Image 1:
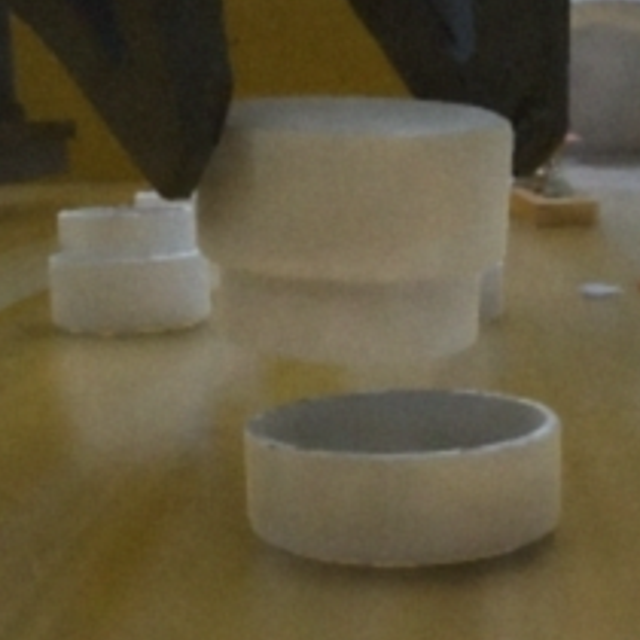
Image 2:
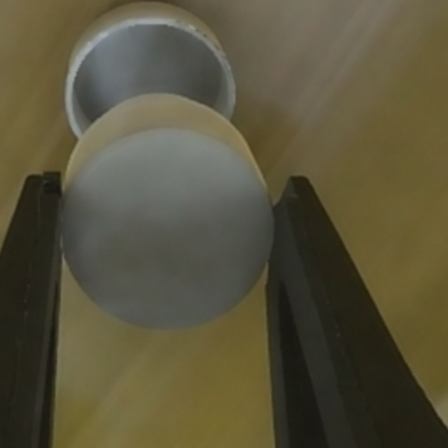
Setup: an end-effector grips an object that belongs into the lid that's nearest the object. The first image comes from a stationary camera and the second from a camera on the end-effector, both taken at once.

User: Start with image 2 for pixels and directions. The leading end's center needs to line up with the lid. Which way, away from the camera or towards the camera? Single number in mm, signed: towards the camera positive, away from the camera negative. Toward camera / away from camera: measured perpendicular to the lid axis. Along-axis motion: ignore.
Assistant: 10.0
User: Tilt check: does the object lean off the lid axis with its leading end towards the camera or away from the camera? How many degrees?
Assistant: 7° away
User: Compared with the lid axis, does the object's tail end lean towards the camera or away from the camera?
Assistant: Towards
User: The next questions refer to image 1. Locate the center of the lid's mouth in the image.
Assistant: (400, 419)
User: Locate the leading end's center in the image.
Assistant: (347, 329)
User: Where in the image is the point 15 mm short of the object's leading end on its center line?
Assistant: (351, 196)
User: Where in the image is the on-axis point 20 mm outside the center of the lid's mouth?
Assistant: (395, 232)
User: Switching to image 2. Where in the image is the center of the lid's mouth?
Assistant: (150, 98)
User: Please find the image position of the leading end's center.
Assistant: (158, 167)
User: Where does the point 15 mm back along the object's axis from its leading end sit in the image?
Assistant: (163, 205)
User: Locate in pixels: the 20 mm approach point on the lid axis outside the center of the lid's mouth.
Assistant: (157, 149)
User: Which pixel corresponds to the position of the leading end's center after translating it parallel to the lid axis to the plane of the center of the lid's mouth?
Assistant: (155, 144)
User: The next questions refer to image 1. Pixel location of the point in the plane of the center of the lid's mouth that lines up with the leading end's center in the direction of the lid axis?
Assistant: (349, 404)
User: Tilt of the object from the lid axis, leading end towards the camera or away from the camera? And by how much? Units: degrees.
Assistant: 6° away
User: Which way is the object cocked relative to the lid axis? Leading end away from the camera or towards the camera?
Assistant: Away
